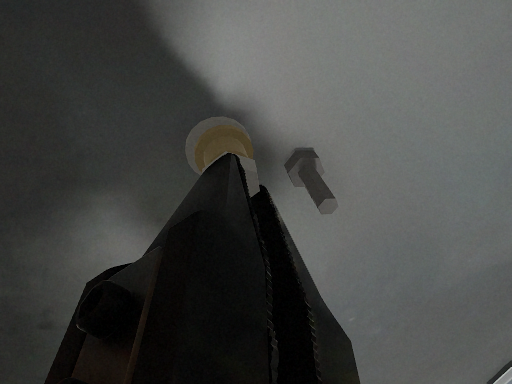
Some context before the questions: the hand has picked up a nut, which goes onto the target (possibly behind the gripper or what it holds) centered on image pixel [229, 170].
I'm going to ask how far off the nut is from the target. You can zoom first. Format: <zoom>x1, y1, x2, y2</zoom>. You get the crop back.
<zoom>190, 130, 290, 230</zoom>
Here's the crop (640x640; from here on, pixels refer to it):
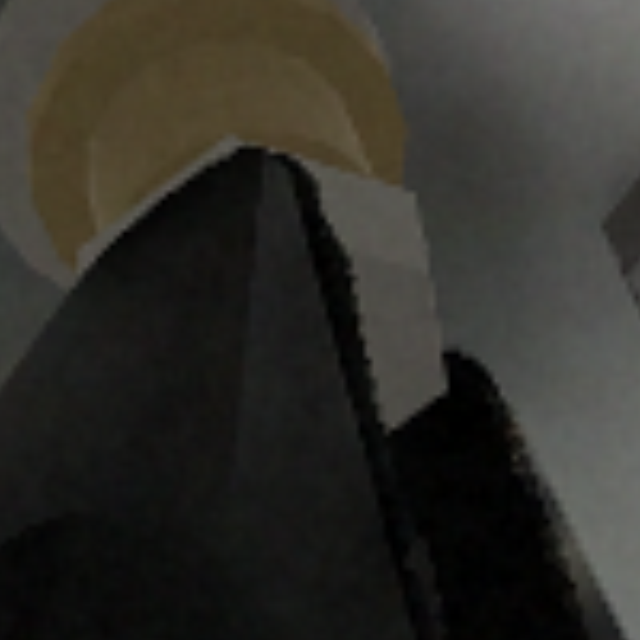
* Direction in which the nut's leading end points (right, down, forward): [-0.08, -0.57, 0.82]
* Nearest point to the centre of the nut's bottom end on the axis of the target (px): x=263, y=291
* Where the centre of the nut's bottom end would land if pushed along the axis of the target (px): x=254, y=269
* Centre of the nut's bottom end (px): x=265, y=302
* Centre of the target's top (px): x=253, y=259
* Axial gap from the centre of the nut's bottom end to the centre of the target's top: 2.1 mm
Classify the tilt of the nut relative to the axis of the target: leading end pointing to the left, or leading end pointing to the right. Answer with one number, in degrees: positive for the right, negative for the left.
8
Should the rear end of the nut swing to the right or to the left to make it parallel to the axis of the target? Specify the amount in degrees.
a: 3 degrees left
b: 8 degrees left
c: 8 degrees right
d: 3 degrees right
c
